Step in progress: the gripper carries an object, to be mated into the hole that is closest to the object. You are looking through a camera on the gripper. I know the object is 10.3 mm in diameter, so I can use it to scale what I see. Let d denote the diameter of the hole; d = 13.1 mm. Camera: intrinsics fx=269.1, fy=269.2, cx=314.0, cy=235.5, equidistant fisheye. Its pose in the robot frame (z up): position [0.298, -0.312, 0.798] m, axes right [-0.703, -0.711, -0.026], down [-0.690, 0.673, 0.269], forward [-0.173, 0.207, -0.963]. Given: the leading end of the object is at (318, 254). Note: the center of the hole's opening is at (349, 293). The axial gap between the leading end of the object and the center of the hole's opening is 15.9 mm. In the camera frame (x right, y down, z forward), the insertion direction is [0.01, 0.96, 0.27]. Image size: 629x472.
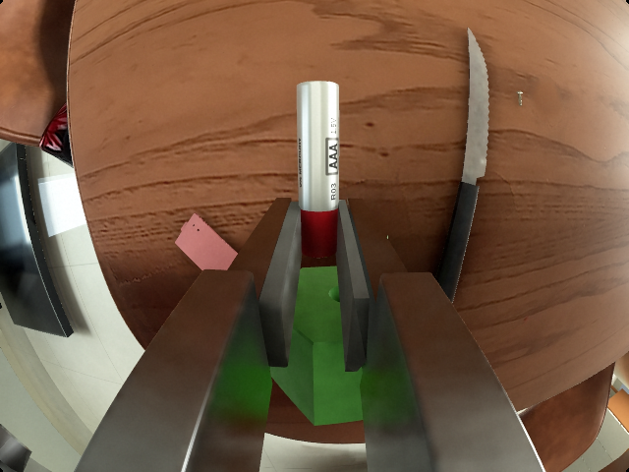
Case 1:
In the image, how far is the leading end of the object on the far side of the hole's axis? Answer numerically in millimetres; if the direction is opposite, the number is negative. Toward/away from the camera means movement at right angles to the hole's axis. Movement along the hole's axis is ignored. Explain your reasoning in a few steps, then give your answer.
Leading end at (318, 254), hole at (349, 293)
Gap along the axis ≈ 15.9 mm
Pushed straight in, it lands at (319, 304)
Its miss has a component of 11.8 px toward the camera
Scale that way ≈ 1.56 px/mm
Offset = 11.8 / 1.56 = 7.6 mm
So: -7.6
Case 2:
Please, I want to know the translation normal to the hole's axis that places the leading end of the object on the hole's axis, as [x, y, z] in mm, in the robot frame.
[-6.7, -6.9, -7.0]
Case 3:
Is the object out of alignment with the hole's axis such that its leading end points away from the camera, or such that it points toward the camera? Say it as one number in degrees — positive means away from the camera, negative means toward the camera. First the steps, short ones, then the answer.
If it were straight, the object would be seen about 71° from end-on
It's seen about 66° from end-on
Its back end leans 71 - 66 = 5° toward the camera, so its leading end points away from the camera
So: 5
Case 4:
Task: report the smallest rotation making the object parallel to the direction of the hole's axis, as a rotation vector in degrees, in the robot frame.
[3, 3, 0]
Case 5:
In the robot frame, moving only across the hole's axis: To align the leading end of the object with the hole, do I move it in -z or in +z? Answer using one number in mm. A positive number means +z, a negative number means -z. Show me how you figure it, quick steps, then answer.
Move right ≈ 9.2 mm, along [-0.69, -0.72, 0.05]
Move away from the camera ≈ 7.5 mm, along [-0.04, -0.04, -1.00]
z: 9.2 × 0.05 + 7.5 × -1.0 = -7.0 mm
So: -7.0
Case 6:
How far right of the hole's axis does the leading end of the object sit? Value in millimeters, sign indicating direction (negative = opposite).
-9.2
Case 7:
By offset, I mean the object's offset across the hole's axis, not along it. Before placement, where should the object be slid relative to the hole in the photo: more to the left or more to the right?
It should be slid more to the right.
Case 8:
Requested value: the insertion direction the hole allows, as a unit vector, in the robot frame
[-0.72, 0.70, 0.00]
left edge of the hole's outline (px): (328, 293)
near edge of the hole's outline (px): (350, 303)
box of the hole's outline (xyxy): [328, 284, 369, 303]
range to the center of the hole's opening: 8.7 cm
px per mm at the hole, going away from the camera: 1.5
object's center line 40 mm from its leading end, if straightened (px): (317, 103)
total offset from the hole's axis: 11.9 mm
